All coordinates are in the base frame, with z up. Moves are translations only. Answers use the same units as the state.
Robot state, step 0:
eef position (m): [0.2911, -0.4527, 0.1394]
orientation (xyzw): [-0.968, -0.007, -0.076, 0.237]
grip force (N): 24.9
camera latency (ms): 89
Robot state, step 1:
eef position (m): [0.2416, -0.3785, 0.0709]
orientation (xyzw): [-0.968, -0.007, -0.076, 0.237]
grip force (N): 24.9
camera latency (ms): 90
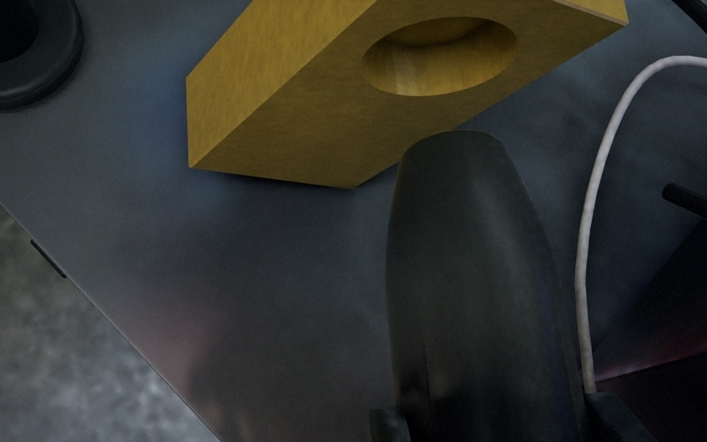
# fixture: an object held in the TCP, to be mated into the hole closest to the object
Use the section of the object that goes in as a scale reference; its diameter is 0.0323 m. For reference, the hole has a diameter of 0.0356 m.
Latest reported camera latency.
90 ms

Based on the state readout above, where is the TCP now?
[0.2416, -0.3785, 0.0709]

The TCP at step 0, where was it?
[0.2911, -0.4527, 0.1394]
